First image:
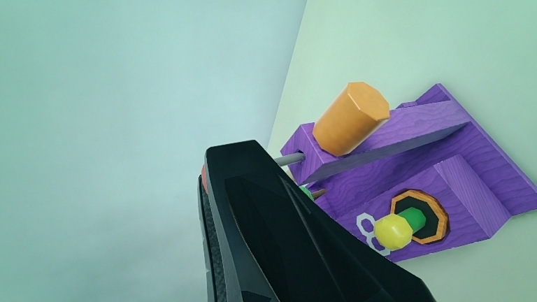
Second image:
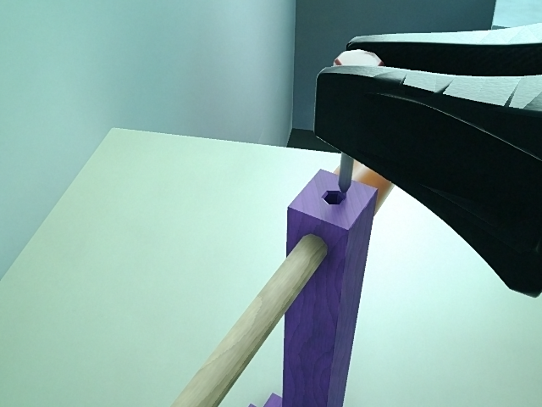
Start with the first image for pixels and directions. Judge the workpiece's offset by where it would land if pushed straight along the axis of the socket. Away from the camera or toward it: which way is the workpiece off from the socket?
toward
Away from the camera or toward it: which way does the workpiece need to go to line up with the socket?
away
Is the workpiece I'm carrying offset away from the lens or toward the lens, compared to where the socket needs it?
It's offset toward the lens.
